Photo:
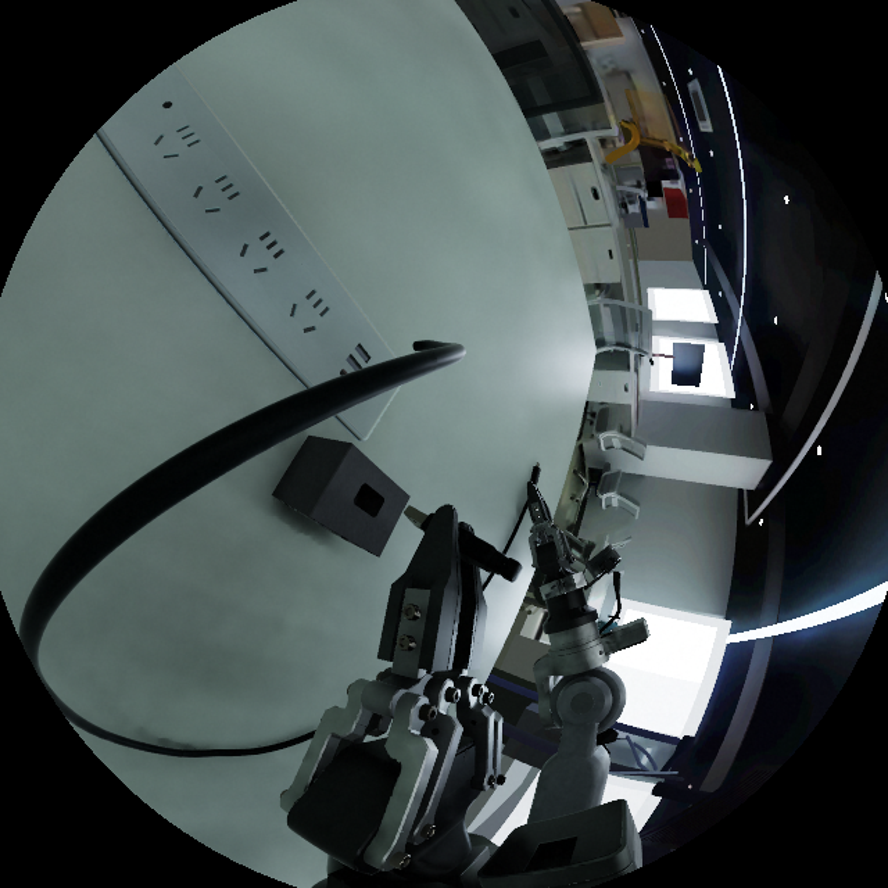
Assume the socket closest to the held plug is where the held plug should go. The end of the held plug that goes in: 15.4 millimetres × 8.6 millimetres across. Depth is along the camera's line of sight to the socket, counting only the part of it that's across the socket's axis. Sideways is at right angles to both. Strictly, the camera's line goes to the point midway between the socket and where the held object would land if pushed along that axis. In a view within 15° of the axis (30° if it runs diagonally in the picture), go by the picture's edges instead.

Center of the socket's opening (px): (369, 500)
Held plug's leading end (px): (412, 515)
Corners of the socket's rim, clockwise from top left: (364, 481), (385, 499), (375, 518), (352, 502)
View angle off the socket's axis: 43 degrees
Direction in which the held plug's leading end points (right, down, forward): [-0.72, -0.24, 0.65]

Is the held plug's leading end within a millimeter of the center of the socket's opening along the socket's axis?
No
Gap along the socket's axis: 26.7 mm
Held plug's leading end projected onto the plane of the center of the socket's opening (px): (371, 501)
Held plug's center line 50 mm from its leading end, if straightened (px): (518, 547)

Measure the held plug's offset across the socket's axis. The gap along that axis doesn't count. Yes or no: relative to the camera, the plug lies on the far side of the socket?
Yes

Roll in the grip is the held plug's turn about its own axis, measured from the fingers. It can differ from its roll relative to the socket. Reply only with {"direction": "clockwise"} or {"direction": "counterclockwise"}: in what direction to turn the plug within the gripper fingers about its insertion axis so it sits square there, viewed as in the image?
{"direction": "counterclockwise"}

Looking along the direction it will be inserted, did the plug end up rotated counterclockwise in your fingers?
No

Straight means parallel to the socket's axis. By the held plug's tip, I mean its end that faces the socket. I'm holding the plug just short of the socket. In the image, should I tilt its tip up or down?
Down

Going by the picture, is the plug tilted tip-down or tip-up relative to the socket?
tip-up

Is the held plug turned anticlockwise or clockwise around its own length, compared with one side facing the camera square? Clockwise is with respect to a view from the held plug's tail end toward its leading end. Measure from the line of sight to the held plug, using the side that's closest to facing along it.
Clockwise
